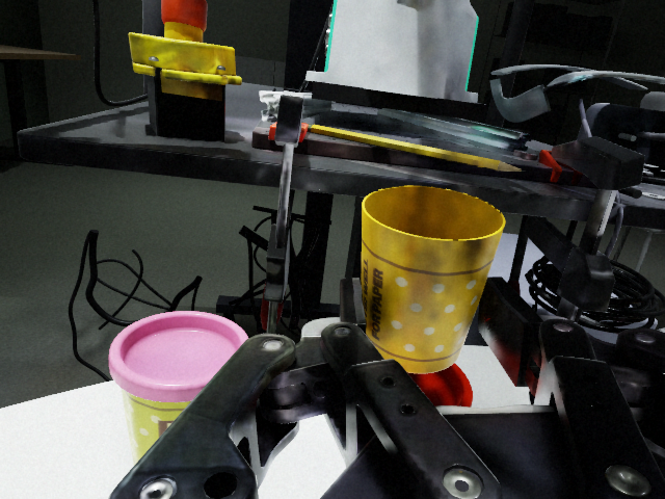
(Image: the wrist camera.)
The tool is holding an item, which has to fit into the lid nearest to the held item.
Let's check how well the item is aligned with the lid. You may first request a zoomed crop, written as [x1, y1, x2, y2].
[250, 170, 570, 490]
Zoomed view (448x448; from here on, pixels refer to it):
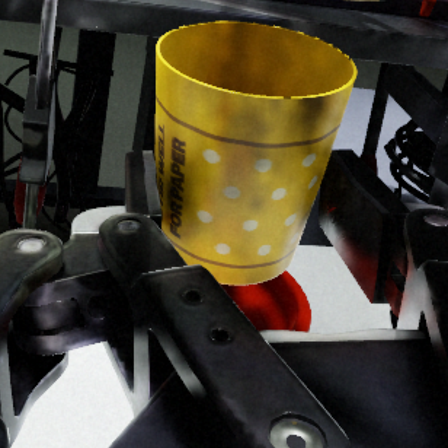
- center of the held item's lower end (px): (224, 241)
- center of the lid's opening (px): (216, 287)
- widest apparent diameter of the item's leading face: 139 px
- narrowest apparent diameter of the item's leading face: 84 px
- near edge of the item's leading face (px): (214, 286)
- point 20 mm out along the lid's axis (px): (231, 223)
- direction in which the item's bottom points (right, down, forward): [-0.05, 0.89, 0.46]
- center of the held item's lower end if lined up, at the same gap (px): (223, 256)
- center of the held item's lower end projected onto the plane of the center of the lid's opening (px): (217, 271)
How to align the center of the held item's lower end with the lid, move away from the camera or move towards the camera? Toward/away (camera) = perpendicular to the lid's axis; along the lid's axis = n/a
towards
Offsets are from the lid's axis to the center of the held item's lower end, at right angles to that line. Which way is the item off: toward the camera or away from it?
Away from the camera, 7.3 mm.
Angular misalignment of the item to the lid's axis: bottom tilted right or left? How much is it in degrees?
2 degrees right
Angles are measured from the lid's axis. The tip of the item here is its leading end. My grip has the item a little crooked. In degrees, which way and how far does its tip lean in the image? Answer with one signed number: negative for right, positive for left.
-2°
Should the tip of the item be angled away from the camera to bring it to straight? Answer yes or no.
no
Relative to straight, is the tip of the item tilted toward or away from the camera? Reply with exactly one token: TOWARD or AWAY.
AWAY
